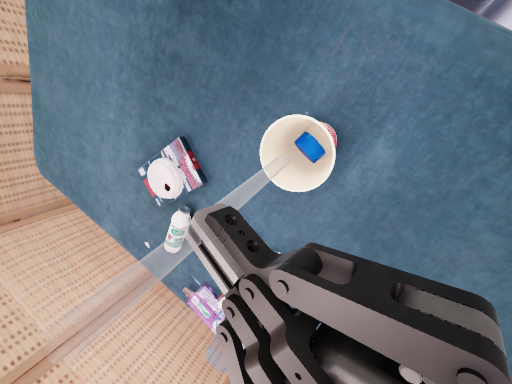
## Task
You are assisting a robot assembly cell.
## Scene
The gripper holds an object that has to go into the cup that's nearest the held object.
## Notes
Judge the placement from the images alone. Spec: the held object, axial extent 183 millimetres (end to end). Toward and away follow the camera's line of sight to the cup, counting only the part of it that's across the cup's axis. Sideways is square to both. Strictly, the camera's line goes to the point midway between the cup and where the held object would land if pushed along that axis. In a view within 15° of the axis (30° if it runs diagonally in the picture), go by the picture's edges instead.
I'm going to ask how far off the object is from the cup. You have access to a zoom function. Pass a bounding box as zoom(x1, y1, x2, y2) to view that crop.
zoom(230, 100, 360, 230)
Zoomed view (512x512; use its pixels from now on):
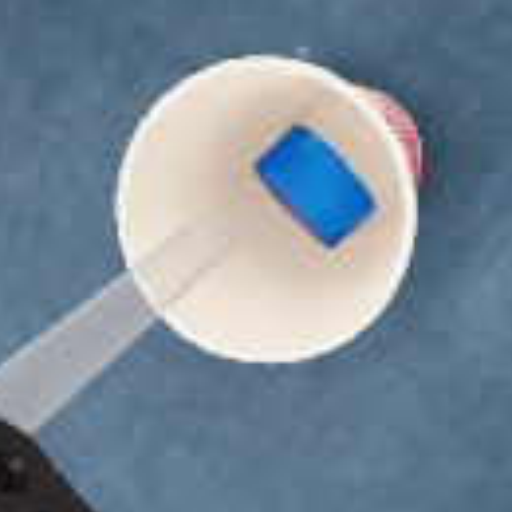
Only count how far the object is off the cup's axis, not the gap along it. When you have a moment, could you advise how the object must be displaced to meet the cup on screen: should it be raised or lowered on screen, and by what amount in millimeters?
Lowered, 1.6 mm
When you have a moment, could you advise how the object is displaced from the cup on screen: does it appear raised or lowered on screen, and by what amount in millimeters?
Raised, 1.6 mm
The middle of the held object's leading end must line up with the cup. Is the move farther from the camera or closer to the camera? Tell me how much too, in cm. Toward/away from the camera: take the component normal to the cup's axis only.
closer, 0.05 cm
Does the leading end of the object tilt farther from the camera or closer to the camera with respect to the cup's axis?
closer
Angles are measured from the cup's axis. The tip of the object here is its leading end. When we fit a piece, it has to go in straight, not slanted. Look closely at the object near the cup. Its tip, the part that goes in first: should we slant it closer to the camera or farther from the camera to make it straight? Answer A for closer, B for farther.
B
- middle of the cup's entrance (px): (254, 218)
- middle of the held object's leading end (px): (212, 236)
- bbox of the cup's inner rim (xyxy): [123, 67, 404, 355]
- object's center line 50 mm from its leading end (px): (119, 313)
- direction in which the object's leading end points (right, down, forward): [0.45, -0.40, 0.80]
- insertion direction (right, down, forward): [0.43, -0.31, 0.85]
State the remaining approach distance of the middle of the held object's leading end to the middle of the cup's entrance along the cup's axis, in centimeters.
Unclear at this size: probably 1.40 to 3.90 cm. A closer look would settle it.
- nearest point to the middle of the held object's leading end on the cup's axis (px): (217, 241)
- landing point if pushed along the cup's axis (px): (249, 214)
